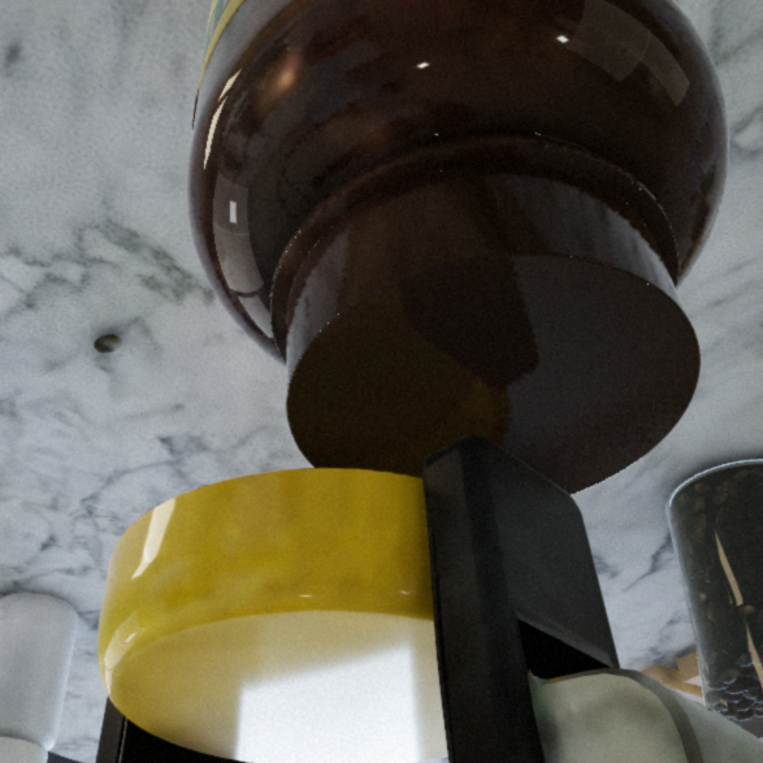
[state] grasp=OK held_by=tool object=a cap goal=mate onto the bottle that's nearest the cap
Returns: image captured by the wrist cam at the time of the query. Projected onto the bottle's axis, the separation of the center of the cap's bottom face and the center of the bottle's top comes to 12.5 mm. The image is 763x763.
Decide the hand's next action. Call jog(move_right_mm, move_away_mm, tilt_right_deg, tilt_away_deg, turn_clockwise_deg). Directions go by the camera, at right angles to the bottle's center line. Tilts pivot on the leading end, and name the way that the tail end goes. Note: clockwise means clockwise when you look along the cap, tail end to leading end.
jog(22.4, -19.1, 1, 0, 0)
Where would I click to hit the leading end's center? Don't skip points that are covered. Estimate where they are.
(326, 588)
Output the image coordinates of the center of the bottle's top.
(487, 408)
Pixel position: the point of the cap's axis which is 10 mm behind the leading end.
(326, 664)
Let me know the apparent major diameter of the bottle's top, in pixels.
419
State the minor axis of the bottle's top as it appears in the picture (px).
257
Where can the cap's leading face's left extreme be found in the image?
(119, 599)
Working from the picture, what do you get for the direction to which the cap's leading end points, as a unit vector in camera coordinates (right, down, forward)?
[0.02, -0.74, 0.67]
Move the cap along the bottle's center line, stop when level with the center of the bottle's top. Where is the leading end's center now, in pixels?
(324, 506)
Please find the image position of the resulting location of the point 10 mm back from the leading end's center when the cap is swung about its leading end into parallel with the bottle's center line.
(327, 664)
